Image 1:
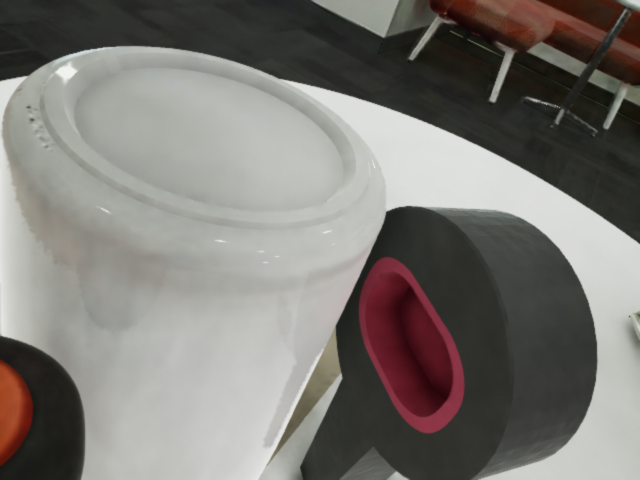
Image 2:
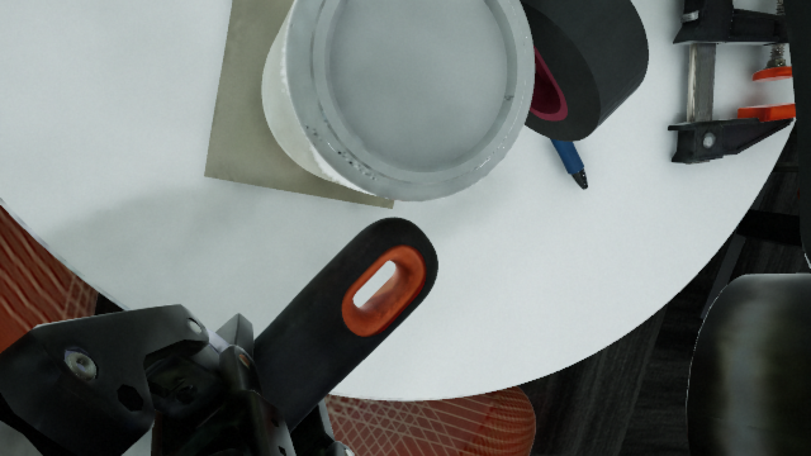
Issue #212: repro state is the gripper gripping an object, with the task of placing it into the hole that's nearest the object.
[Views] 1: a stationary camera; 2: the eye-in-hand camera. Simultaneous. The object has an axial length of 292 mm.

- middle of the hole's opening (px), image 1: (403,341)

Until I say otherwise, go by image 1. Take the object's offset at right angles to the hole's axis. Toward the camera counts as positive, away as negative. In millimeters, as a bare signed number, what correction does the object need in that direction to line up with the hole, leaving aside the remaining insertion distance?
-15.2

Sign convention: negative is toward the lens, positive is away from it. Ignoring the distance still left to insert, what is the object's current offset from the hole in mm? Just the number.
-15.2
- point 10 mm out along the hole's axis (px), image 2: (510,91)
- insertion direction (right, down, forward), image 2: [0.72, -0.68, 0.12]
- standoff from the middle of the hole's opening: 78.9 mm
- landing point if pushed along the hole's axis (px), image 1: (448,380)

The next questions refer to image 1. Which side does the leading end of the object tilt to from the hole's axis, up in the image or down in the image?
down

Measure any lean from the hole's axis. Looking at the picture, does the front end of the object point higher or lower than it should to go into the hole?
lower
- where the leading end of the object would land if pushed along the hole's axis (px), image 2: (557,107)
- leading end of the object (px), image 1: (84,441)
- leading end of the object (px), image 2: (423,234)
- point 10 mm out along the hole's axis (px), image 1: (371,345)

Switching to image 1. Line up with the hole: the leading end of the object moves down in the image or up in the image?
up
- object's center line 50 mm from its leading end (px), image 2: (330,320)
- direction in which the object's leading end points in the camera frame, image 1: [0.87, 0.06, 0.48]

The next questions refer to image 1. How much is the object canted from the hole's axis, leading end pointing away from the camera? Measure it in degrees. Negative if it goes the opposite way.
1.2
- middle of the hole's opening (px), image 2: (527,76)

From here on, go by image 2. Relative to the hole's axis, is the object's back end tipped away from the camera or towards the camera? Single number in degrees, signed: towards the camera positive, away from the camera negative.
3.0
